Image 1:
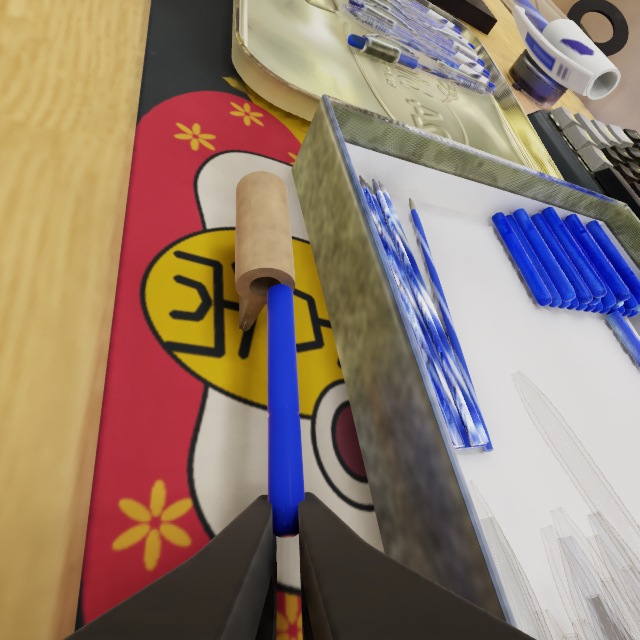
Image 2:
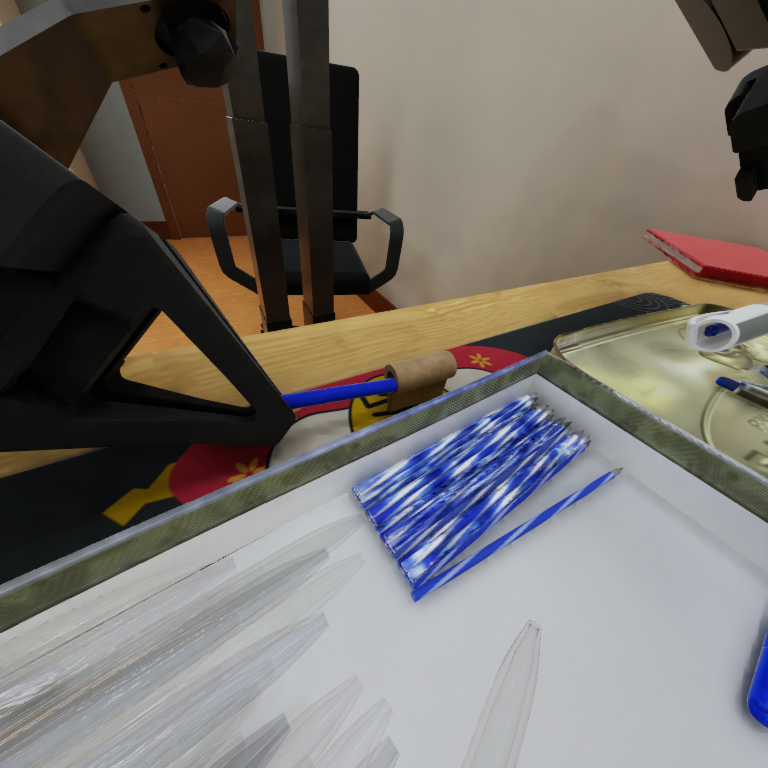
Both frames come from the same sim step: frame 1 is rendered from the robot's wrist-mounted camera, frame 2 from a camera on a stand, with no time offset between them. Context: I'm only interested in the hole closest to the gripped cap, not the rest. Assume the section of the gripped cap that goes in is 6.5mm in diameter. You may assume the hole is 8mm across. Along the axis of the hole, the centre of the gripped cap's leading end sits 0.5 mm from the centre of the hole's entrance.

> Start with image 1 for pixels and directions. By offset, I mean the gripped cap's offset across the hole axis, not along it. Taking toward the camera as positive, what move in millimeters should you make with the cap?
1.8 mm
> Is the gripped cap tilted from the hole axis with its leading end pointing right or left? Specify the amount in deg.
1° right
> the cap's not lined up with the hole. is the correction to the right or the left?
to the left
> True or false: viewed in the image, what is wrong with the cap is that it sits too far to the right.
True
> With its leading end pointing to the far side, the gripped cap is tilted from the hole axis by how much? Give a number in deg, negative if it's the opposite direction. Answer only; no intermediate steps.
5
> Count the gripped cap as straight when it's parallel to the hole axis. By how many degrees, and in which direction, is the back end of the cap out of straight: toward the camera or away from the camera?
5°, toward the camera
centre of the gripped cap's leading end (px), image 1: (280, 292)
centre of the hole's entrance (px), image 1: (265, 286)
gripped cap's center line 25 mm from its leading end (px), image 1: (282, 377)
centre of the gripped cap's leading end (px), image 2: (394, 384)
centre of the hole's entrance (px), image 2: (391, 379)
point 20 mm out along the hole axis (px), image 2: (353, 389)
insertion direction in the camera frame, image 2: [0.88, -0.23, 0.41]
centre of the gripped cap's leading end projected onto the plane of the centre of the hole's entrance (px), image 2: (394, 384)
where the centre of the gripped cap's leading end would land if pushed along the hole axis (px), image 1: (279, 290)
